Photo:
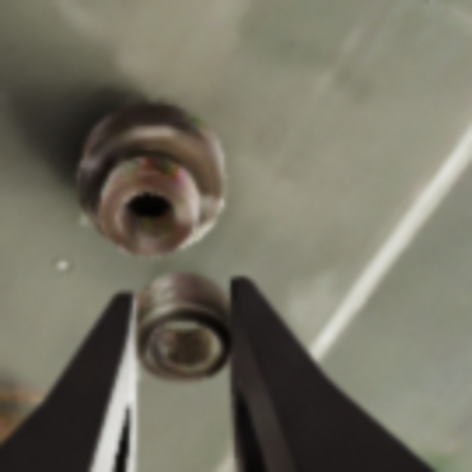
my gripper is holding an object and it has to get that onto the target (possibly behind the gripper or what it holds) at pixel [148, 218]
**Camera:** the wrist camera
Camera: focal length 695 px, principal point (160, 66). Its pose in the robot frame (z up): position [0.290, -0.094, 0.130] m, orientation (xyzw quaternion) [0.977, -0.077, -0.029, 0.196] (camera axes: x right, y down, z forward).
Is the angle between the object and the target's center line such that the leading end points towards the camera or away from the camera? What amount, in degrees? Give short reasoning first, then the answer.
If it were straight, the object would be seen about 42° from end-on
It's seen about 43° from end-on
Its tail end leans 43 - 42 = 1° away from the camera, so its leading end points towards the camera
=> Towards, 1 degree
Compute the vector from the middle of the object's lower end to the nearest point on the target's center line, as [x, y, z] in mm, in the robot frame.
[-5.9, 3.8, 0.0]
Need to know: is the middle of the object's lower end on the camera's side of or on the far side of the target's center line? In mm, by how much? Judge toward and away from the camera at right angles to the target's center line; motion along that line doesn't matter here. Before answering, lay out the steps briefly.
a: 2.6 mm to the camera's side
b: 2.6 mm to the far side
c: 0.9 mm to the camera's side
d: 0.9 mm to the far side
Leading end at (182, 307), target at (148, 218)
Gap along the axis ≈ 20.6 mm
Pushed straight on, it lands at (182, 231)
Its miss has a component of 11.5 px away from the camera
Scale that way ≈ 4.34 px/mm
Offset = 11.5 / 4.34 = 2.6 mm
=> b
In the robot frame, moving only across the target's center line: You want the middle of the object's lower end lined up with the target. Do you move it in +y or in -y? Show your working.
Move right ≈ -6.5 mm, along [0.98, -0.19, 0.00]
Move away from the camera ≈ -2.6 mm, along [-0.19, -0.98, 0.00]
y: -6.5 × -0.19 + -2.6 × -0.98 = 3.8 mm
=> +y
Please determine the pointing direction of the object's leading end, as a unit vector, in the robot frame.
[-0.01, 0.03, -1.00]
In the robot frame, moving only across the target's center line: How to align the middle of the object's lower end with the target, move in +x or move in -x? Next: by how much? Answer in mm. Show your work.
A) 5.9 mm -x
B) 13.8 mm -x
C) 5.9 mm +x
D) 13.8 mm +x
Move right ≈ -6.5 mm, along [0.98, -0.19, 0.00]
Move away from the camera ≈ -2.6 mm, along [-0.19, -0.98, 0.00]
x: -6.5 × 0.98 + -2.6 × -0.19 = -5.9 mm
=> A
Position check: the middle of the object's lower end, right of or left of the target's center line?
Right
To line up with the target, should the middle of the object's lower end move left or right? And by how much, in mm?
Left, 6.5 mm
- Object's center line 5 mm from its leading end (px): (182, 330)
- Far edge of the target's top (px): (147, 259)
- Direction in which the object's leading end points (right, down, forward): [0.02, -0.41, 0.91]
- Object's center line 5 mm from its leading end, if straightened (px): (182, 329)
